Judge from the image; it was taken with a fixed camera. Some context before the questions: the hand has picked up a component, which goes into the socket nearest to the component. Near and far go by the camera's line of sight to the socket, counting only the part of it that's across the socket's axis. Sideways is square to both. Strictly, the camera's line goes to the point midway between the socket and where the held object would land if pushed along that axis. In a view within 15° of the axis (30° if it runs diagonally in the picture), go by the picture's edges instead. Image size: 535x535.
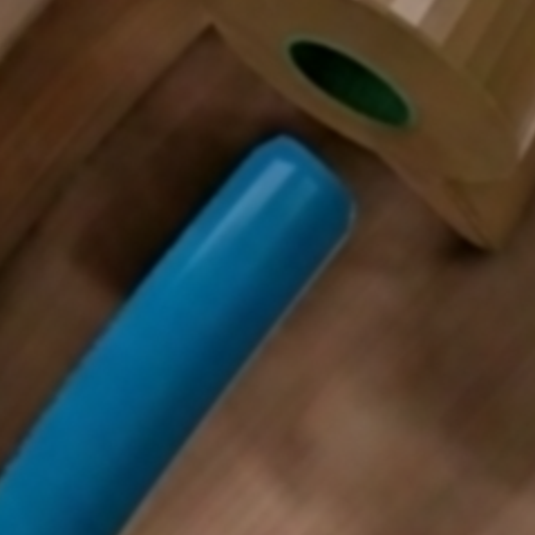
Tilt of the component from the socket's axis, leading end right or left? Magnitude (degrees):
10 deg right

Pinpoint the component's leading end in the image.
(317, 170)

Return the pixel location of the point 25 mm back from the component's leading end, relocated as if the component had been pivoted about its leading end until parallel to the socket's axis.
(215, 354)

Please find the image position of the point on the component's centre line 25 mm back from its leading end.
(183, 333)

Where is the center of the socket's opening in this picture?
(348, 84)

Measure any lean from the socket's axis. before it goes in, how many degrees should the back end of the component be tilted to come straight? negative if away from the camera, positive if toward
-5°

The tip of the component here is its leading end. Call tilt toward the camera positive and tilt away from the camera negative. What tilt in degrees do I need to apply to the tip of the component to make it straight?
+5°

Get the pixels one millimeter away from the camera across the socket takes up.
2.5

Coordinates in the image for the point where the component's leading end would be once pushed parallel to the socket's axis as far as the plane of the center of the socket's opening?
(364, 94)

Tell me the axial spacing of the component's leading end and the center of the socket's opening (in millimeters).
11.2
